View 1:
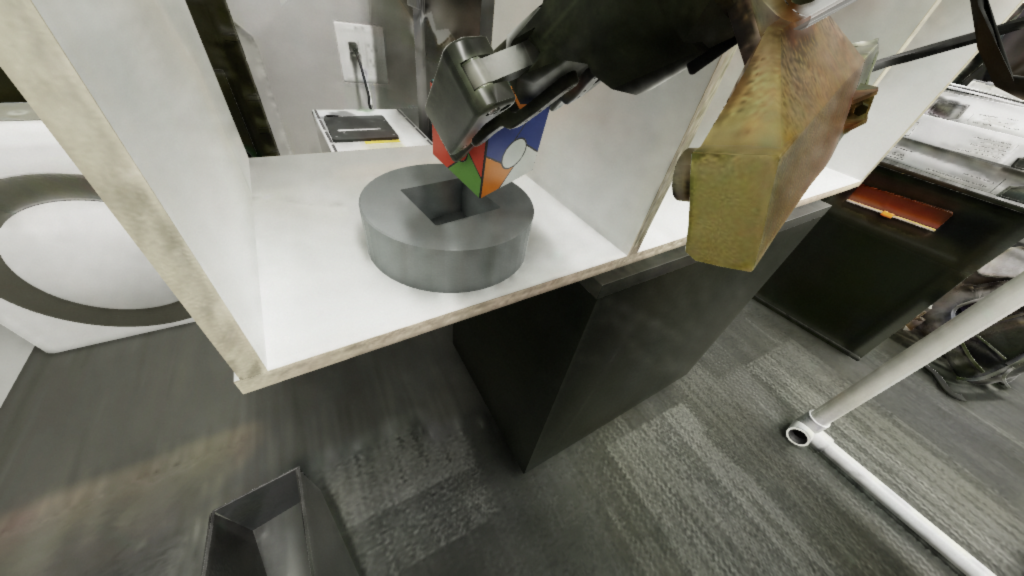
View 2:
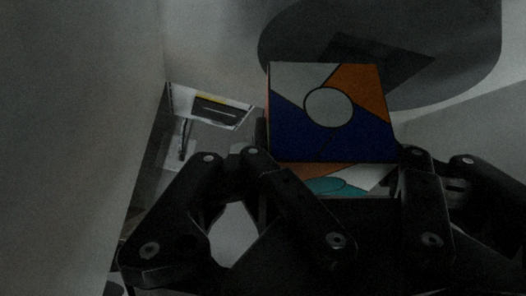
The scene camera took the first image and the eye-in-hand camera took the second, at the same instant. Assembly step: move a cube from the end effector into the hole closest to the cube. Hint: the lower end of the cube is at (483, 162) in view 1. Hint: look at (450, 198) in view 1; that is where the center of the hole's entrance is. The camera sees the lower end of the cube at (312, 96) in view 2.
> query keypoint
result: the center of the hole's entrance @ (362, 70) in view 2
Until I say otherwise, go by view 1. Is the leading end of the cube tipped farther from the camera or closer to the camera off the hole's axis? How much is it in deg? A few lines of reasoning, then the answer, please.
If it were straight, the cube would be seen about 68° from end-on
It's seen about 50° from end-on
Its tail end leans 68 - 50 = 18° closer to the camera, so its leading end points farther from the camera
So: Farther, 18°
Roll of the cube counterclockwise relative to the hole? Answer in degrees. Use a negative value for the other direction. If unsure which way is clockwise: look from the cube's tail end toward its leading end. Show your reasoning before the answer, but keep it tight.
Across its leading end, its midline runs from (460, 142) to (507, 184)
Matched to the hole, that would run from (464, 140) to (503, 186)
So it's rolled about 8° counterclockwise
So: 8
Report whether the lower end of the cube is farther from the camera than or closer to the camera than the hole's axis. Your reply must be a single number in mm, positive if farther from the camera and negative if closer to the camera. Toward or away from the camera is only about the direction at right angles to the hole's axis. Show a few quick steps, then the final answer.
View 1: leading end at (483, 162), hole at (450, 198)
View 2: leading end at (312, 96), hole at (362, 70)
Let g be the gap along the axis, d the offset away from view 1's camera, and s the offset to the right in view 1
s ≈ 25.1 mm
In view 1 it looks 29.6 mm out along the axis: 0.88 g + 0.47 d - 0.02 s = 29.6
In view 2 it looks -26.8 mm across the axis (right is positive): -0.84 d - 0.54 s = -26.8
Solving: g = 25.8 mm, d = 15.8 mm
So: 15.8
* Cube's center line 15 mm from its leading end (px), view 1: (485, 146)
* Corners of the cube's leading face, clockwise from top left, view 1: (432, 154), (487, 131), (532, 170), (479, 199)
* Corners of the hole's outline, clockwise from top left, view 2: (336, 31), (438, 58), (380, 98), (305, 79)
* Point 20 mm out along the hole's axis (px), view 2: (358, 99)
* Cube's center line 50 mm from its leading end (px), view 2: (320, 172)
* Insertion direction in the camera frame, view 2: [0.19, -0.95, 0.23]
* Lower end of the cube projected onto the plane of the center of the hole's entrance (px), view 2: (318, 58)
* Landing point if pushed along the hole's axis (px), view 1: (481, 192)
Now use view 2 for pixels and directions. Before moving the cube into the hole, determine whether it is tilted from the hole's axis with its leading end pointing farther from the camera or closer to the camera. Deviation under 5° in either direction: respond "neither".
Farther
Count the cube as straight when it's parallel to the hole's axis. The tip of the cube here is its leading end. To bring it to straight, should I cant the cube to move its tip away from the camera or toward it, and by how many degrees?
Tip toward the camera, 12°
